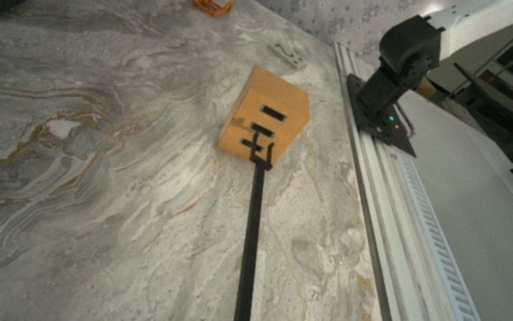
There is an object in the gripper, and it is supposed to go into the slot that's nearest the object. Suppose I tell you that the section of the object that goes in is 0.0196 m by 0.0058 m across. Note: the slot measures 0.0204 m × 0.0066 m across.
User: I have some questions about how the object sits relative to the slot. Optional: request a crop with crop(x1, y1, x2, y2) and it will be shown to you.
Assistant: crop(220, 100, 330, 210)
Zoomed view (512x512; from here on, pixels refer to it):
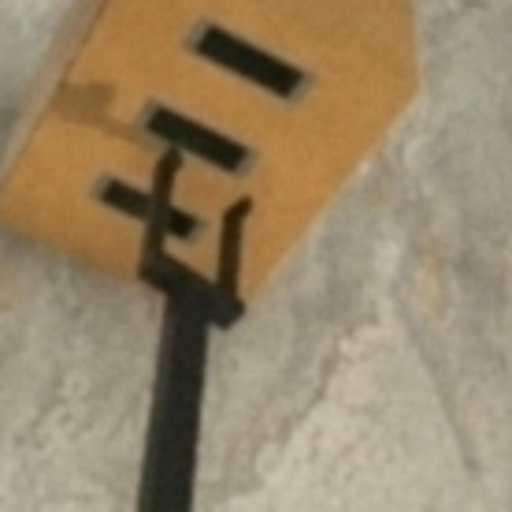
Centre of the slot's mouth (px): (196, 139)
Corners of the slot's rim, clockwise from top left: (158, 105), (249, 150), (233, 173), (143, 128)
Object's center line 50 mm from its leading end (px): (183, 361)
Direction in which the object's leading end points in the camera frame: [0.09, -0.65, 0.76]
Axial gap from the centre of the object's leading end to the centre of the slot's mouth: 11.1 mm
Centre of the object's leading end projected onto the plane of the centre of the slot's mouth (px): (209, 145)
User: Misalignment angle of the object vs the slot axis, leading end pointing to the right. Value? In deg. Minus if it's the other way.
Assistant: -0.5
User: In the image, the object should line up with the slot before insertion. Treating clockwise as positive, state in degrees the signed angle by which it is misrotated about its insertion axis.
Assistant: +8.8°
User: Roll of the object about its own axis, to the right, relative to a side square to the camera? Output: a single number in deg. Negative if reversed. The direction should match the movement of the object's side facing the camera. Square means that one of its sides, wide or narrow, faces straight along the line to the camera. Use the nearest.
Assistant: 32.2
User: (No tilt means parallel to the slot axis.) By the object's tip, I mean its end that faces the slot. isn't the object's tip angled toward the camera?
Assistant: no
